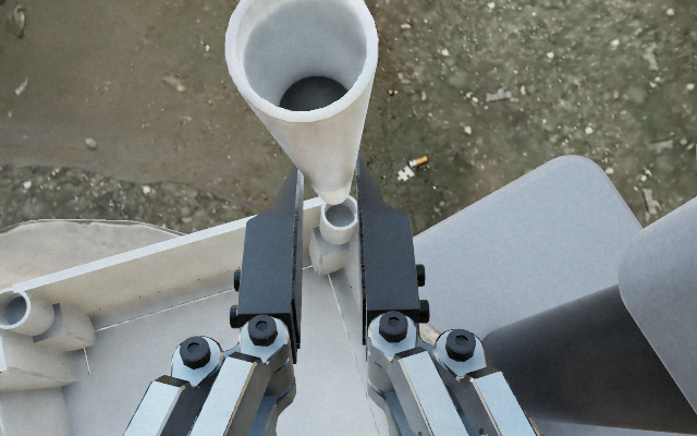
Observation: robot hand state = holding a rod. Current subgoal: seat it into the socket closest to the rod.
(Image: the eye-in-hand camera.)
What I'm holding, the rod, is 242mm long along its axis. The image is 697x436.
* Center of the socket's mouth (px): (340, 211)
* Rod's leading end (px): (333, 188)
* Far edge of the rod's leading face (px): (336, 172)
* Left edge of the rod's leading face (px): (317, 185)
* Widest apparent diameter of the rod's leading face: 32 px
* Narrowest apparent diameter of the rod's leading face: 32 px
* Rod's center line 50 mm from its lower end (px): (332, 181)
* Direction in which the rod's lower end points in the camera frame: [-0.01, 0.01, 1.00]
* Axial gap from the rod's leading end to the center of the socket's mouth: 20.8 mm
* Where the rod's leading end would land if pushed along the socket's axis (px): (331, 201)
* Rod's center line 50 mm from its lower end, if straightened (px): (339, 148)
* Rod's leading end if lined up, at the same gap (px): (342, 199)

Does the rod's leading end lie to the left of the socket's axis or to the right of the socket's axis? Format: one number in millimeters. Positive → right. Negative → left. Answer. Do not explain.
-4.7

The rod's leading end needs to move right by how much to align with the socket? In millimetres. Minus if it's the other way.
+4.7

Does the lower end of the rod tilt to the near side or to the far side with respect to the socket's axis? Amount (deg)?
Far side, 14°

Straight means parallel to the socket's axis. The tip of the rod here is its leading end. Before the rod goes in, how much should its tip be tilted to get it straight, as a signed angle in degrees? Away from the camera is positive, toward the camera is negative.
-14°

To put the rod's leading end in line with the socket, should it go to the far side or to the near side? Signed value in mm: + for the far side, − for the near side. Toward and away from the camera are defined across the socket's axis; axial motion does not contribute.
-4.1

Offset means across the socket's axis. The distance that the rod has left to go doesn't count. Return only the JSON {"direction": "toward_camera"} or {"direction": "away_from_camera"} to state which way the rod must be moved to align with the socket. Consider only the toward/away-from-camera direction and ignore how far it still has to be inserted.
{"direction": "toward_camera"}

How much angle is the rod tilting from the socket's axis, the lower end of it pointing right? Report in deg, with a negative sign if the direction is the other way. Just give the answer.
+1
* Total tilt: 14°
